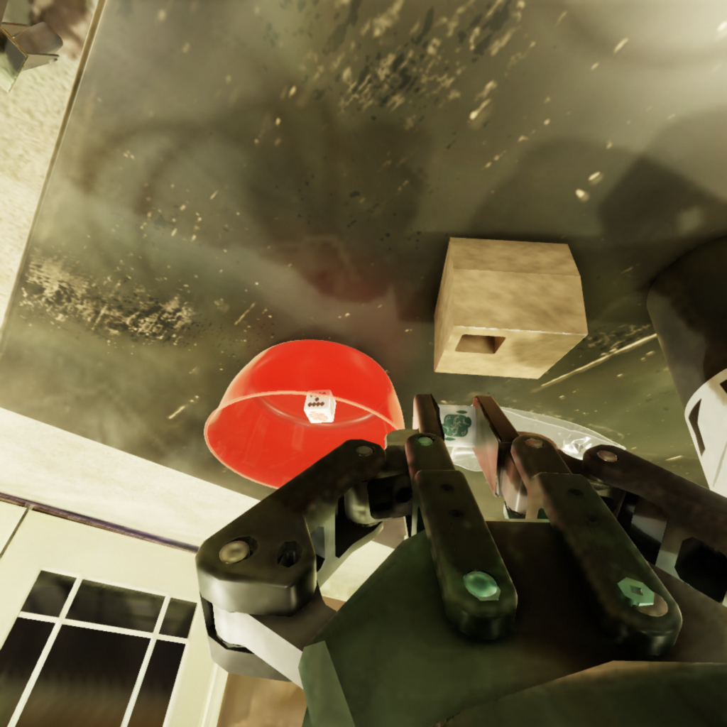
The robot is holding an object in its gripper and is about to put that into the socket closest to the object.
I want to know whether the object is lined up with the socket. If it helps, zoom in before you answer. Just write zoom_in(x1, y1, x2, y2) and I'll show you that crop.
zoom_in(370, 290, 560, 480)
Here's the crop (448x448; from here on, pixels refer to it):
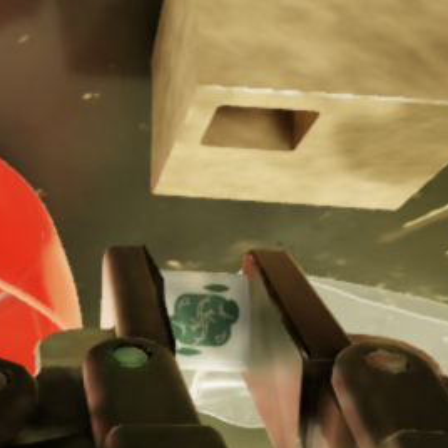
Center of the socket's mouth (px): (257, 129)
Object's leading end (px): (193, 275)
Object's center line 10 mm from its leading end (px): (192, 334)
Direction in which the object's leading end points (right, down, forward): [0.05, -0.98, 0.19]
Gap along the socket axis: 26.3 mm
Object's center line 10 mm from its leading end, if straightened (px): (193, 333)
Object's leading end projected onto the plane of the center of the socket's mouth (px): (192, 135)
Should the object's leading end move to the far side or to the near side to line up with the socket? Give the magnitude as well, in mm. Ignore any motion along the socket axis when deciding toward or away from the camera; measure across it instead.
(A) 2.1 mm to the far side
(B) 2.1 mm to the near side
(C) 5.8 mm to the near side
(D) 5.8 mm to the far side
B
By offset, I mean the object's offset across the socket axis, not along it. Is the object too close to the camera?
No.
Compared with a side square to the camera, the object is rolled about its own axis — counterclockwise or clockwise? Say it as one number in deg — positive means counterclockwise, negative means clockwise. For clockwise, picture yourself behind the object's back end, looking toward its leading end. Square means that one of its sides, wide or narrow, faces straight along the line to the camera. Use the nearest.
-11
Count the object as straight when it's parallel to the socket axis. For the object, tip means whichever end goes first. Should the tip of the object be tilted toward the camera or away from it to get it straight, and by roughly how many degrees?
Away from the camera, 11°
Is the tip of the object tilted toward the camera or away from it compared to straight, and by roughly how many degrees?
Toward the camera, 11°
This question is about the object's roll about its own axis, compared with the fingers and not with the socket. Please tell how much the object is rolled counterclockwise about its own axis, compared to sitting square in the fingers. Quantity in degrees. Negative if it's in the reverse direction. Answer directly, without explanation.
0
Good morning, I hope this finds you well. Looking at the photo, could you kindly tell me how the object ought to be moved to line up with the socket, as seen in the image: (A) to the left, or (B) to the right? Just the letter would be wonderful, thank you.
B
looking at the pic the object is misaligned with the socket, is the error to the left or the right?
to the left
